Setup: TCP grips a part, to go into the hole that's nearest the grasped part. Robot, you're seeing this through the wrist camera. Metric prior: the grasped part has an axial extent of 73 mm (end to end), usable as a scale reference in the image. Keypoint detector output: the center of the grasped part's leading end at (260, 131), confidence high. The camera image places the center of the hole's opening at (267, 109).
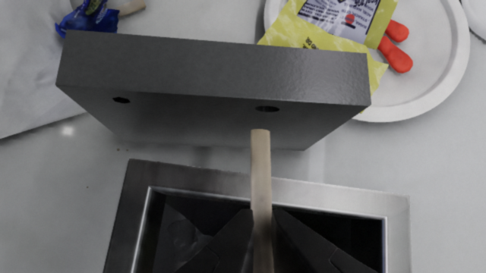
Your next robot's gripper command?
Swing the part's tail end 7° further from the camera, pivoting on its leading end. Move the part 2.9 mm to the right and 2.7 mm nearer to the camera. Then push it straight in.
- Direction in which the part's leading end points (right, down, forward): [0.01, -0.93, 0.38]
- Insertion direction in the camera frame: [0.03, -0.97, 0.26]
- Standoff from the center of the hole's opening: 9.0 mm
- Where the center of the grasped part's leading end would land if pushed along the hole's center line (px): (260, 111)
